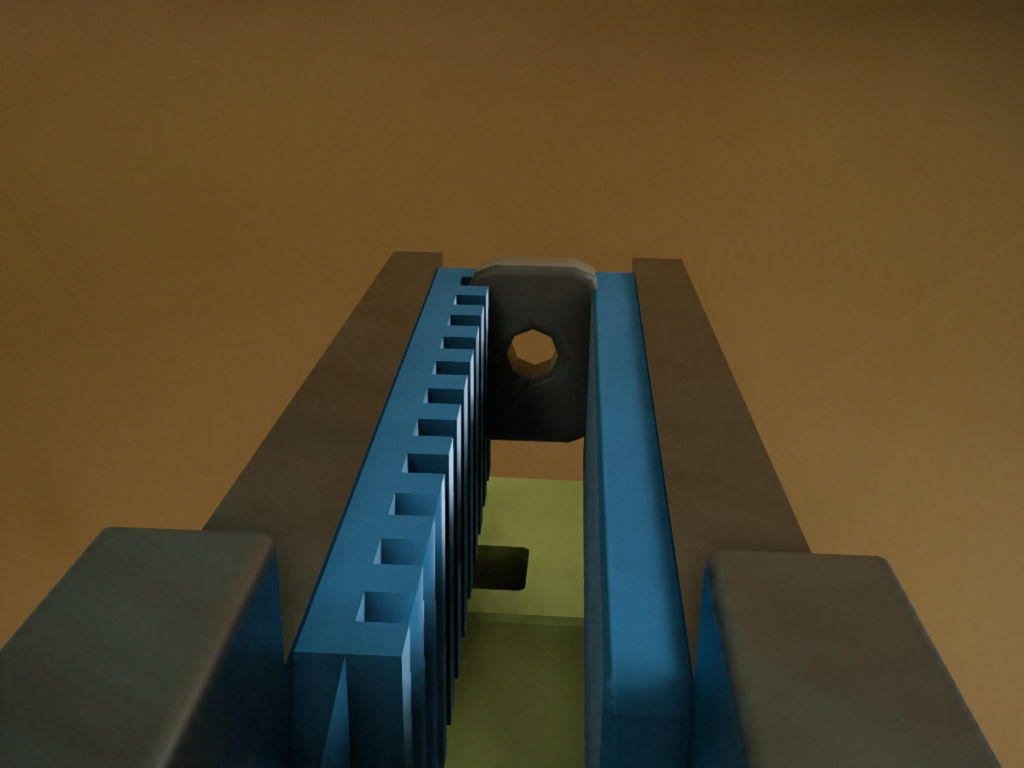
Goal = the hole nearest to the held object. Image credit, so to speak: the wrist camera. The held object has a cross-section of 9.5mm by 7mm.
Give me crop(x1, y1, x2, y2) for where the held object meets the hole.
crop(220, 110, 800, 690)
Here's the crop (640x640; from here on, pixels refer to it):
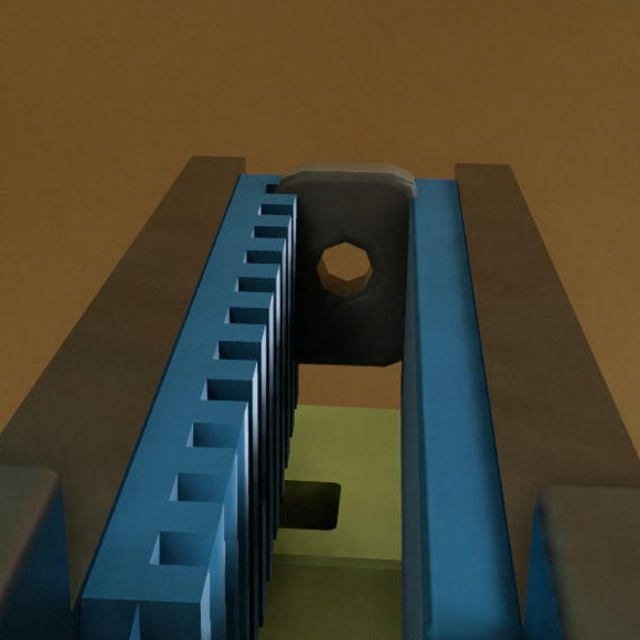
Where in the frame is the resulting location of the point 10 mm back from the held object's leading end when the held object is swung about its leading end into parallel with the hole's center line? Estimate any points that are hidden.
[348, 207]
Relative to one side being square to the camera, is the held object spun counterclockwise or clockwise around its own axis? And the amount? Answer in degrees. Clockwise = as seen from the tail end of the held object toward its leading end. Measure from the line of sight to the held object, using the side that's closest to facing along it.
clockwise, 1.6°
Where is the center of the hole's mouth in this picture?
[262, 501]
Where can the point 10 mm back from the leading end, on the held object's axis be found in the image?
[347, 205]
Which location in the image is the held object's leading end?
[343, 354]
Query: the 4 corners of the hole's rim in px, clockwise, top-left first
[196, 475], [341, 482], [336, 531], [177, 522]
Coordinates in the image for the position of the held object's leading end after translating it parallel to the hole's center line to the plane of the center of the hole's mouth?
[338, 502]
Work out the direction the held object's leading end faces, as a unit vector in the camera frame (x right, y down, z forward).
[-0.02, 0.98, 0.20]
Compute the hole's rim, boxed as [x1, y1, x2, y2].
[177, 475, 341, 531]
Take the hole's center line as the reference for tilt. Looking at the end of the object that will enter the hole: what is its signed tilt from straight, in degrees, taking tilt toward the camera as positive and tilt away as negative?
3.5°
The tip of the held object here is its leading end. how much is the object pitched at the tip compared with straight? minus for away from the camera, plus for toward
+3.5°
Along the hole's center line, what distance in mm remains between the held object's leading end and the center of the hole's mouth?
10.7 mm
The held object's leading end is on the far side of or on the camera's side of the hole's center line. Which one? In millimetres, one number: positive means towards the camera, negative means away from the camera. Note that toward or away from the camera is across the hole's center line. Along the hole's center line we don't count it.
-0.2
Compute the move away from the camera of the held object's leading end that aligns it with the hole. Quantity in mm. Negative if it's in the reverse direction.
-0.2
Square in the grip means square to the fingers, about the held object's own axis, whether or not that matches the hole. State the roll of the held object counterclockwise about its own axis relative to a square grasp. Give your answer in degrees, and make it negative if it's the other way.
-0.1
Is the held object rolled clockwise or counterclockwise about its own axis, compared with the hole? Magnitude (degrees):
counterclockwise, 0.4°
